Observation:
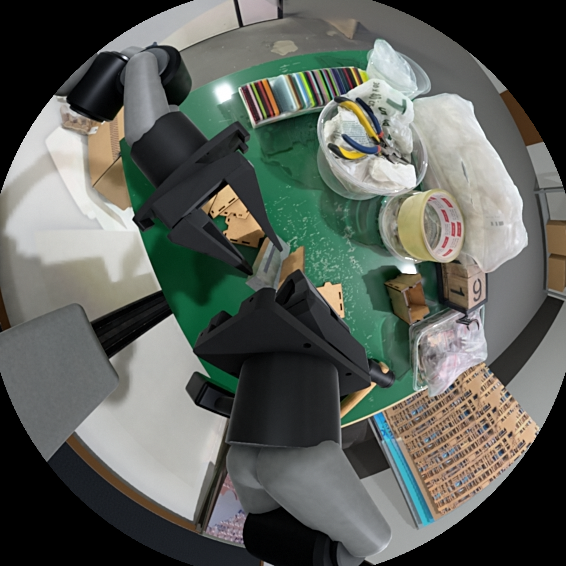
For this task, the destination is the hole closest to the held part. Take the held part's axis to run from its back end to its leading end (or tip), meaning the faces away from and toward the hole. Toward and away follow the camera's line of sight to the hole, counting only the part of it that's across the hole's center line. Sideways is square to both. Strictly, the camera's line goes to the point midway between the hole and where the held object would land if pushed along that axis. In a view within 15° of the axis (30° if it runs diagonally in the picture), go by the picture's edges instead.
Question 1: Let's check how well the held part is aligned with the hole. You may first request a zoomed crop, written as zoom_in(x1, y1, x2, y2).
zoom_in(190, 200, 360, 370)
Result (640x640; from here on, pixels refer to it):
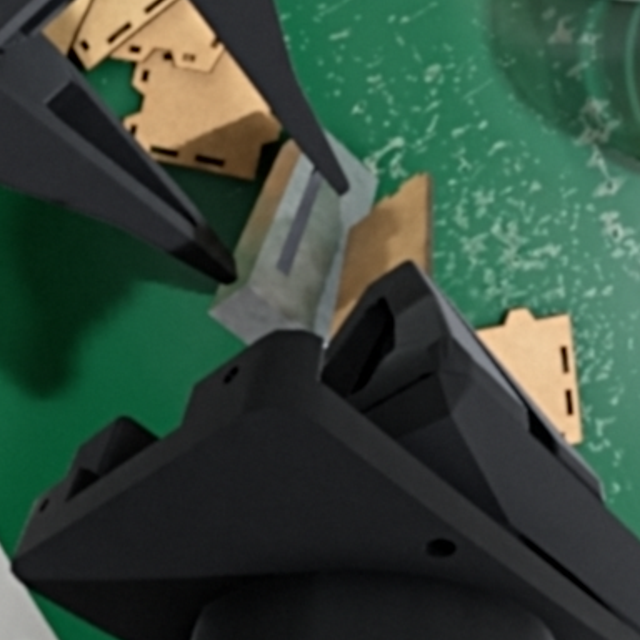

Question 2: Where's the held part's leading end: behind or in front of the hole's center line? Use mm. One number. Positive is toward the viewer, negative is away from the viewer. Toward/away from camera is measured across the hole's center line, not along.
+17.2

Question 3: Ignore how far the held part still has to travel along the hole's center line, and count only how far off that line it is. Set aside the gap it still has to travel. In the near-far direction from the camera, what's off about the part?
It's too near the camera.

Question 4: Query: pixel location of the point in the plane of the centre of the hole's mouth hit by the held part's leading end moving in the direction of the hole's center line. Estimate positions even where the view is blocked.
(326, 295)

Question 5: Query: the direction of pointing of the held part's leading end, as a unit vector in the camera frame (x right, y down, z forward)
[-0.73, 0.48, 0.49]

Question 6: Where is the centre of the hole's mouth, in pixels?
(305, 208)

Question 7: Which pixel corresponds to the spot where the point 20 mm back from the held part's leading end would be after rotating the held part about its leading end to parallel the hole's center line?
(395, 249)

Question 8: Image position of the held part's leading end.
(342, 284)

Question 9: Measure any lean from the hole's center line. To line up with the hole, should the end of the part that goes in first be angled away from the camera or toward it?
away

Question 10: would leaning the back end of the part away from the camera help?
no

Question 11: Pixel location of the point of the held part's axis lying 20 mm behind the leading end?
(397, 246)
